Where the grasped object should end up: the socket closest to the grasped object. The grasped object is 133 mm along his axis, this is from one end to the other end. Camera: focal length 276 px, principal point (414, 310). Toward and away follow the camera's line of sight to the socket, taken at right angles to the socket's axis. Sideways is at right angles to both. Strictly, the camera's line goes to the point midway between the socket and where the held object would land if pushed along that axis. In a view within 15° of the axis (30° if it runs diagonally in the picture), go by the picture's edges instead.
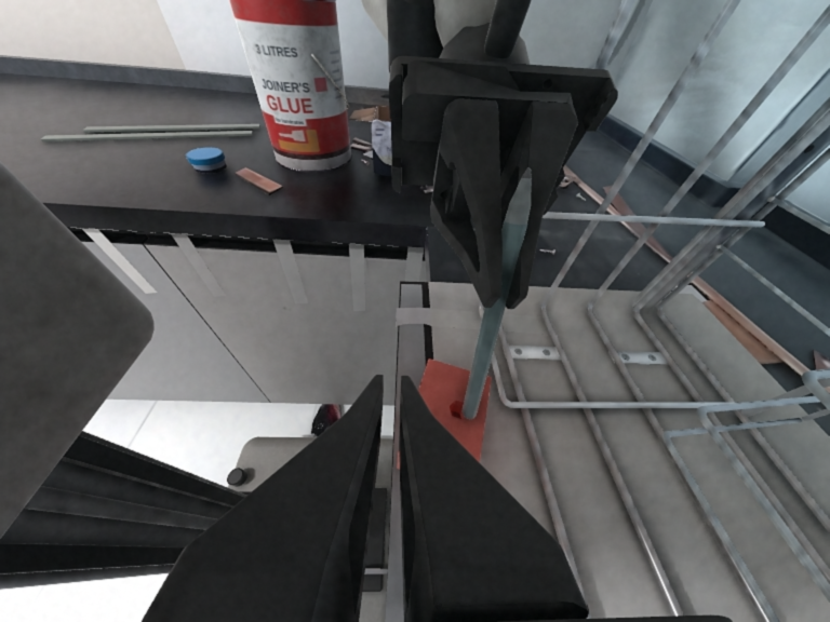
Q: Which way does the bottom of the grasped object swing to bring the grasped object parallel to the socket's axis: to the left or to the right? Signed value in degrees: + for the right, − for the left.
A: -9
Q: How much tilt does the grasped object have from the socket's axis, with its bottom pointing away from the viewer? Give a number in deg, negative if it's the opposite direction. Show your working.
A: If it were straight, the grasped object would be seen about 25° from end-on
It's seen about 39° from end-on
Its back end leans 39 - 25 = 14° away from the viewer, so its bottom points toward the viewer
Answer: -14
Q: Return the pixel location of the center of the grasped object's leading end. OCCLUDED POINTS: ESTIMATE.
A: (468, 413)
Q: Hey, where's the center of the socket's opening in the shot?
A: (458, 409)
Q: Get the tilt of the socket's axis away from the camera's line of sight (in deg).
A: 25
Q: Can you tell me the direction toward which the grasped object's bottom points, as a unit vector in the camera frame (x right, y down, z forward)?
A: [-0.05, 0.84, 0.54]
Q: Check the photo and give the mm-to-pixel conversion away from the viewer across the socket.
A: 1.5
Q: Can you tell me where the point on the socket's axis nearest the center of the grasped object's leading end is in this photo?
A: (459, 407)
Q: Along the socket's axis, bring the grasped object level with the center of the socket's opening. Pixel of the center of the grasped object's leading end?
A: (467, 415)
